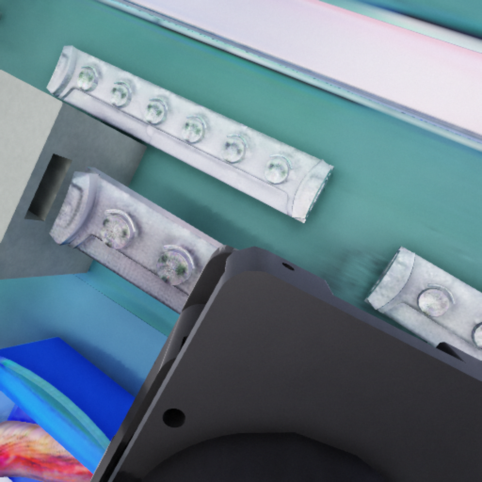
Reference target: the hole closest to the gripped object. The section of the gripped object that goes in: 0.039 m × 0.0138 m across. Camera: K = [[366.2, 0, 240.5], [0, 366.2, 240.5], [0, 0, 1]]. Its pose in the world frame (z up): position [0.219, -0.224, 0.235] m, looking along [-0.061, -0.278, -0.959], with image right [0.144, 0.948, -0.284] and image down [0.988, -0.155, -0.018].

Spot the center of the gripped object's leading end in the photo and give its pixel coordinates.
[71, 202]
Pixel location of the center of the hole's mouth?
[48, 188]
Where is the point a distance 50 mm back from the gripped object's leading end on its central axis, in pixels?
[155, 254]
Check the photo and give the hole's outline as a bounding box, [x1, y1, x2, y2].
[23, 153, 72, 221]
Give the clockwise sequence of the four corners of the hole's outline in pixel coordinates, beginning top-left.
[53, 153], [72, 160], [44, 221], [23, 218]
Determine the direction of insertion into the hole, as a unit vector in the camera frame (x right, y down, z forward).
[-0.84, -0.47, 0.26]
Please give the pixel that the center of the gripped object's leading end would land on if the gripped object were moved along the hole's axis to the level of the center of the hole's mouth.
[24, 173]
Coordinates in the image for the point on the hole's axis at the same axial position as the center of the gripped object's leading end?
[92, 215]
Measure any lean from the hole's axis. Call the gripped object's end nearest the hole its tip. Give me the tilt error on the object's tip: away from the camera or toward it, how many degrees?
Toward the camera, 8°
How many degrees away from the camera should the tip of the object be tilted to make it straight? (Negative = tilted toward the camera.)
8°
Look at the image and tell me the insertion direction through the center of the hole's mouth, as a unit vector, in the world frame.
[-0.60, -0.80, 0.00]
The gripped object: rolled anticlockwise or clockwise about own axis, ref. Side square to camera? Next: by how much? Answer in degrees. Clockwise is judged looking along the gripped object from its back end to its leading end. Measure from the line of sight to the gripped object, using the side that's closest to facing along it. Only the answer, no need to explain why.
Anticlockwise, 22°
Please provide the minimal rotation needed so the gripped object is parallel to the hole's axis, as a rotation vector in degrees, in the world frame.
[6, -5, 2]
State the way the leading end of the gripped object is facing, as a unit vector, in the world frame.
[-0.63, -0.77, 0.13]
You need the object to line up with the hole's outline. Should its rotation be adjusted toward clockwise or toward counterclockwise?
It should be adjusted toward clockwise.
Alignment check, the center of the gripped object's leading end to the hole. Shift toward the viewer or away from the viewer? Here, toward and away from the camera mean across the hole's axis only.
Away
